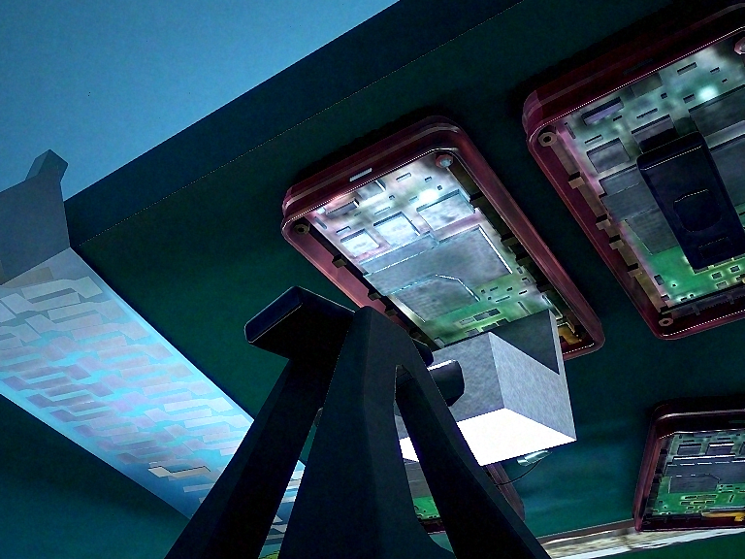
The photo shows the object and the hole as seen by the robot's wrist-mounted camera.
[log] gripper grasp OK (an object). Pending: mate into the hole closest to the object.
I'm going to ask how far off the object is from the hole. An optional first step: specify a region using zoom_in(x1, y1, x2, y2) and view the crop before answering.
zoom_in(270, 170, 590, 490)
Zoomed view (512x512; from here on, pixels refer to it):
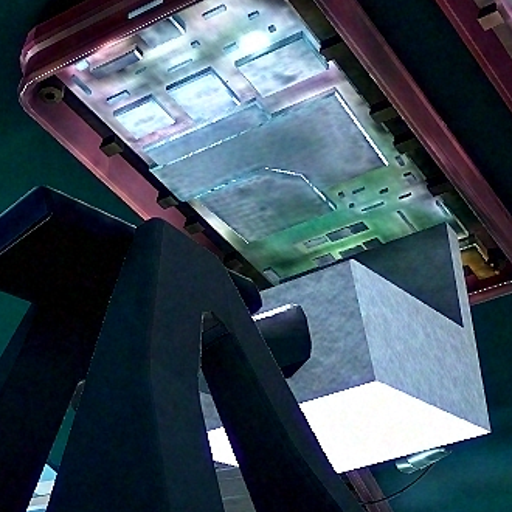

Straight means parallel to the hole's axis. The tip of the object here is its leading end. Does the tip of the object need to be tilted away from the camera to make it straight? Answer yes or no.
yes

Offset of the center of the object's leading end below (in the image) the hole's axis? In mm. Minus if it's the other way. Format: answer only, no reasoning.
-2.9

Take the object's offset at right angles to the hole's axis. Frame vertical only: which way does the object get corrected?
Toward the bottom

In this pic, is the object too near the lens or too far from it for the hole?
Too near

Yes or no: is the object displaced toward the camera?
Yes

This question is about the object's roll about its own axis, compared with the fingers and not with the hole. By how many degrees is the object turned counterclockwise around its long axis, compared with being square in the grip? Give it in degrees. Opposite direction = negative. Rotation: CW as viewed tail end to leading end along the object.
6

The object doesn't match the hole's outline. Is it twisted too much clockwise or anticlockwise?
anticlockwise

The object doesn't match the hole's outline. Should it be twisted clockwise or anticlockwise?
clockwise
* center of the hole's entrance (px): (250, 353)
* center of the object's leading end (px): (223, 320)
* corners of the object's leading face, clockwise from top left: (179, 332), (258, 278), (269, 308), (188, 362)
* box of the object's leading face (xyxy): [179, 278, 269, 362]
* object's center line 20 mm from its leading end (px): (136, 285)
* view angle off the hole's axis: 32 degrees
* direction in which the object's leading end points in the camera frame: [0.63, 0.33, 0.70]
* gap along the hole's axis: 11.9 mm
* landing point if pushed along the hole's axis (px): (262, 337)
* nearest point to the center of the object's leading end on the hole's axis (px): (211, 337)
